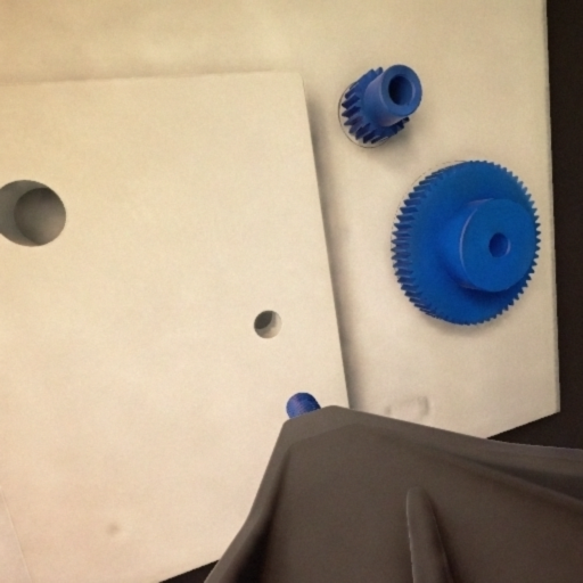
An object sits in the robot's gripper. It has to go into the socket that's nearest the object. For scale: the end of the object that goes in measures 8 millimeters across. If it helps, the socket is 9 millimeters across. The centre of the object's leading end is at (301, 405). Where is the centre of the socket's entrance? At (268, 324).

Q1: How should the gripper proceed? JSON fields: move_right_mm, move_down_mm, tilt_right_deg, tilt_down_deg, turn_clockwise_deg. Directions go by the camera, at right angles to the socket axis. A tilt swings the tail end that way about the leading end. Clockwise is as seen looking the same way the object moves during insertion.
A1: {"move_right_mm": -2.5, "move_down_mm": -15.9, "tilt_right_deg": 3, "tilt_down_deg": -1, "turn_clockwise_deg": 0}
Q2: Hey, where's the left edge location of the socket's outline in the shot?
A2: (254, 325)
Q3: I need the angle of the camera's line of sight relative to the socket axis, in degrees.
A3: 18°
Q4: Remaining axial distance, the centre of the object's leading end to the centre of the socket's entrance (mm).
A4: 26.4 mm
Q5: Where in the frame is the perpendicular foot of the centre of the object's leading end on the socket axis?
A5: (291, 347)
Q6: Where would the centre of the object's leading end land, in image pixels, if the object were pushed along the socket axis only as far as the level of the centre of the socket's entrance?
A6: (276, 371)
